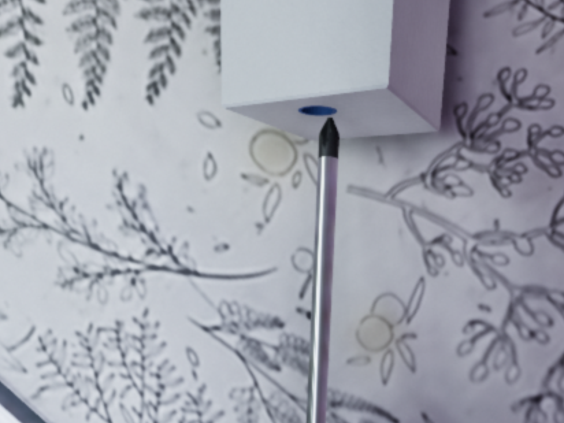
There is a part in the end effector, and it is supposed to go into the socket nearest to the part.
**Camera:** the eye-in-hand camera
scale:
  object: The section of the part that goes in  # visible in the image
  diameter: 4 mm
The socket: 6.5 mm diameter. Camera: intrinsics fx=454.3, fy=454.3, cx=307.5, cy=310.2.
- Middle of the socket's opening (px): x=317, y=110
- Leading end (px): x=330, y=118
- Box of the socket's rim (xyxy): [301, 106, 333, 114]
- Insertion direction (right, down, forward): [0.03, -0.98, -0.18]
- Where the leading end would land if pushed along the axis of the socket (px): x=330, y=105
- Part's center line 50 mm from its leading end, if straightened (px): x=321, y=367
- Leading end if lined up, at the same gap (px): x=317, y=122

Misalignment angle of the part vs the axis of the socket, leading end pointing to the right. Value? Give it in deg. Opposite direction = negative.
1

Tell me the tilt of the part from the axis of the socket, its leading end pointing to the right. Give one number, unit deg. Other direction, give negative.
1

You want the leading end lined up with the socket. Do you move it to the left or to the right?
Left

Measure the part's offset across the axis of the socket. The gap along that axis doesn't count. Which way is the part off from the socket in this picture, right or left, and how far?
Right, 3 mm

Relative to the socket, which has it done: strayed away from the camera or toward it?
toward

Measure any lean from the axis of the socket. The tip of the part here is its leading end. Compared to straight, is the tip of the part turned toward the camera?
No
